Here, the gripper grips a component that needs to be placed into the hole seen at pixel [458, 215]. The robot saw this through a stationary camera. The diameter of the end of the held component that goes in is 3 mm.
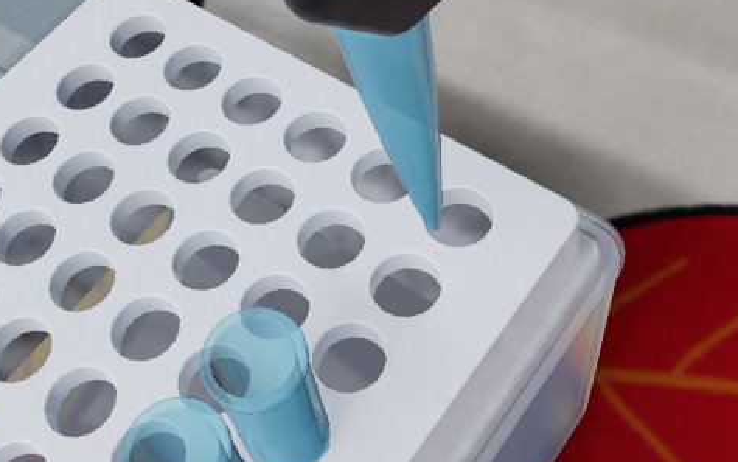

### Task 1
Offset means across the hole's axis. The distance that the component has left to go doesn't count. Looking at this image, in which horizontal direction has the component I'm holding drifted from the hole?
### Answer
To the left.
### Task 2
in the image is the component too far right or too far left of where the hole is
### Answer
too far left
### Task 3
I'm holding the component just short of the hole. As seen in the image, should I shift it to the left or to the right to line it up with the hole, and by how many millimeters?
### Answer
To the right, 2.8 mm
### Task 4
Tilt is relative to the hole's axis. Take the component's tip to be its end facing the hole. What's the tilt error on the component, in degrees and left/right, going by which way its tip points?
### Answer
2° right
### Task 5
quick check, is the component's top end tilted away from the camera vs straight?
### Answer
no
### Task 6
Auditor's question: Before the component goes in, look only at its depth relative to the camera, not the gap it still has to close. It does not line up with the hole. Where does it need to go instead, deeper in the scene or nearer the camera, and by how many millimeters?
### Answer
Deeper in the scene, 2.6 mm
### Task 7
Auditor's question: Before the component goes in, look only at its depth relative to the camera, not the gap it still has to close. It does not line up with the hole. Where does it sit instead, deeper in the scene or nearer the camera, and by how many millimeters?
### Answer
Nearer the camera, 2.6 mm
